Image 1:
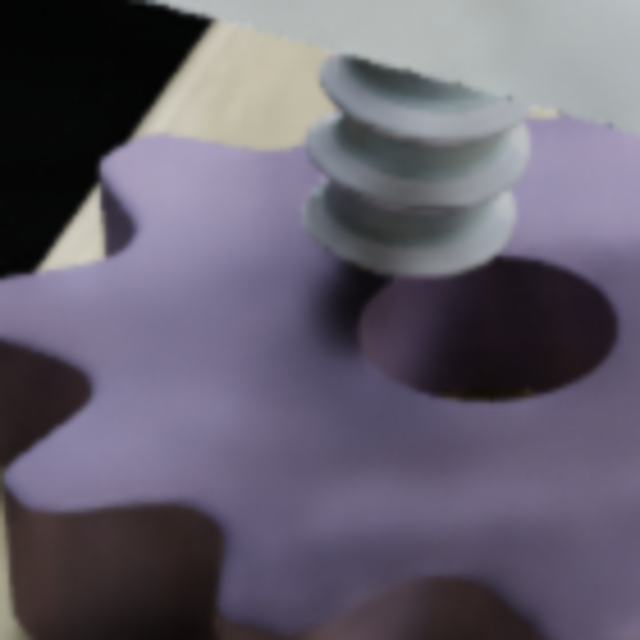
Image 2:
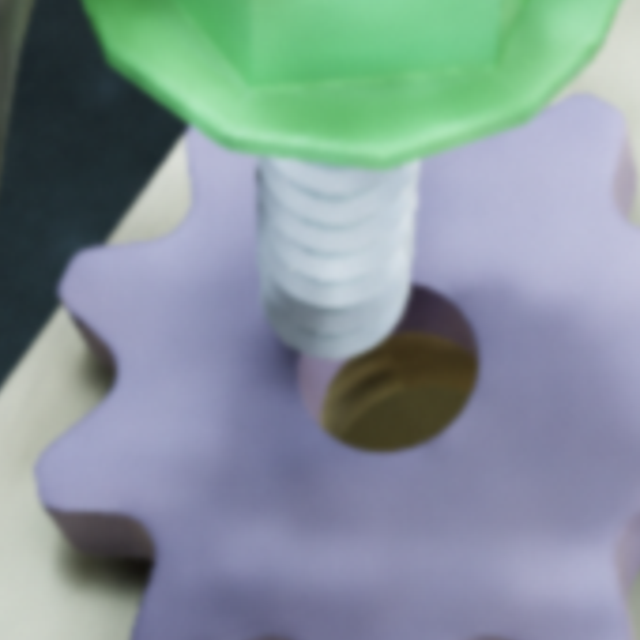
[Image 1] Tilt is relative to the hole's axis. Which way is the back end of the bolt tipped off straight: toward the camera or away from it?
The back end is tipped away from the camera.
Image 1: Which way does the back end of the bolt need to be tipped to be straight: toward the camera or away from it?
The back end needs to be tipped toward the camera.
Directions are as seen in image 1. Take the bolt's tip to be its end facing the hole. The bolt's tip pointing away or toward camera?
toward
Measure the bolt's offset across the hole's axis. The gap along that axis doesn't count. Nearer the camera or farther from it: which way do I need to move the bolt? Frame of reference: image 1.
Nearer the camera.
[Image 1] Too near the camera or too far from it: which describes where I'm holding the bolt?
Too far from it.
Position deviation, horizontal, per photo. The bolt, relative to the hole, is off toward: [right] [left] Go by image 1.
Left
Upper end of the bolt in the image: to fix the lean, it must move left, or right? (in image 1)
left
